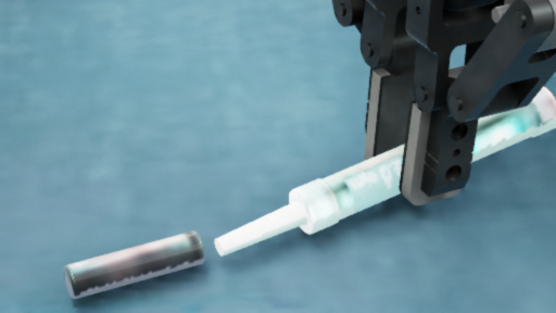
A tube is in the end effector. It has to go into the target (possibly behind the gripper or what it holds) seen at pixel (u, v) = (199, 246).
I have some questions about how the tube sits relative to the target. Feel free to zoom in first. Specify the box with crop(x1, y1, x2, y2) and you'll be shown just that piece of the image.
crop(180, 183, 310, 313)
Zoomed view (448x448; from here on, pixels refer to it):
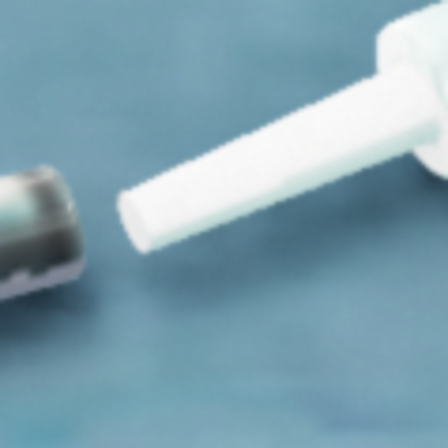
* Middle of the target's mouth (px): x=65, y=221
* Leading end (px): x=133, y=223
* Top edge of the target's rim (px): x=52, y=172
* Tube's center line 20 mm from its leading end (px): x=319, y=144
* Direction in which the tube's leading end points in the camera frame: [-0.86, 0.36, -0.36]
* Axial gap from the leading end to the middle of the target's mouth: 5.5 mm
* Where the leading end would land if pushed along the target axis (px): x=78, y=238
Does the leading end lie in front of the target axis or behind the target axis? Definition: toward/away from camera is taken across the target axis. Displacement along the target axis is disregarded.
In front
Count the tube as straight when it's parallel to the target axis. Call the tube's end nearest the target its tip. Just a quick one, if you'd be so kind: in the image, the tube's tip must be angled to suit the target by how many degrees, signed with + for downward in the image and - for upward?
-7°
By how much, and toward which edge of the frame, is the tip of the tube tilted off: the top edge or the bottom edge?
7° toward the bottom edge
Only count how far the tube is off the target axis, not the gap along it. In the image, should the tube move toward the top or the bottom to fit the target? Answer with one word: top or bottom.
top
